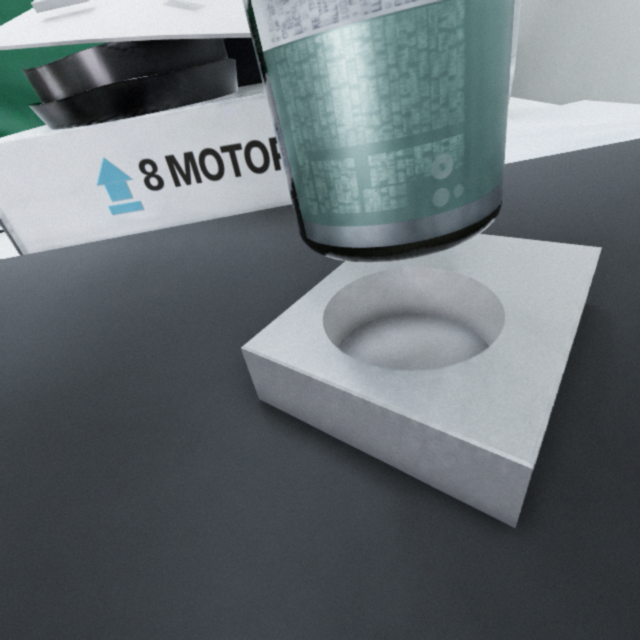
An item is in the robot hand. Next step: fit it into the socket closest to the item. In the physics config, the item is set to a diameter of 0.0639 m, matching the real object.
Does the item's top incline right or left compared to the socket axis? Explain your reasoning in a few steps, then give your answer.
Bottom at x=395, y=223
50 mm back along its center line: x=377, y=41
If it were straight, that would be at x=387, y=39
The difference has a component of 10.3 px left
At about 3.96 px/mm, that's 10.3 / 3.96 = 2.6 mm
Its top leans asin(2.6 / 50) = 3° that way, so its bottom points right
Answer: left
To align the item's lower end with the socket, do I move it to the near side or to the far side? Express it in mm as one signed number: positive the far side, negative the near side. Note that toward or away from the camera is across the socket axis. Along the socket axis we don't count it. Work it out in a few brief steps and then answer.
Bottom at x=395, y=223, socket at x=408, y=309
Gap along the axis ≈ 32.2 mm
Pushed straight in, it lands at x=398, y=303
Its miss has a component of 6.5 px to the far side
Scale that way ≈ 1.5 px/mm
Offset = 6.5 / 1.5 = 4.3 mm
Answer: -4.3
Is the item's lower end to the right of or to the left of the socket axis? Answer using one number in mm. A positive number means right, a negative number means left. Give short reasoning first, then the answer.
Bottom at x=395, y=223, socket at x=408, y=309
Gap along the axis ≈ 32.2 mm
Pushed straight in, it lands at x=398, y=303
Its miss has a component of 9.7 px left
Scale that way ≈ 2.71 px/mm
Offset = 9.7 / 2.71 = 3.6 mm
Answer: -3.6
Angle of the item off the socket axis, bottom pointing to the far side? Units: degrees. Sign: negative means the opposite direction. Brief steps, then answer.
If it were straight, the item would be seen about 68° from end-on
It's seen about 69° from end-on
Its top leans 69 - 68 = 1° to the far side, so its bottom points to the near side
Answer: -1
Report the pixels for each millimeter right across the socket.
2.8
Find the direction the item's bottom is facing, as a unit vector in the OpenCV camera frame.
[0.20, 0.81, 0.54]
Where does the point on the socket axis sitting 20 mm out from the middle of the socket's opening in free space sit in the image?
x=407, y=261
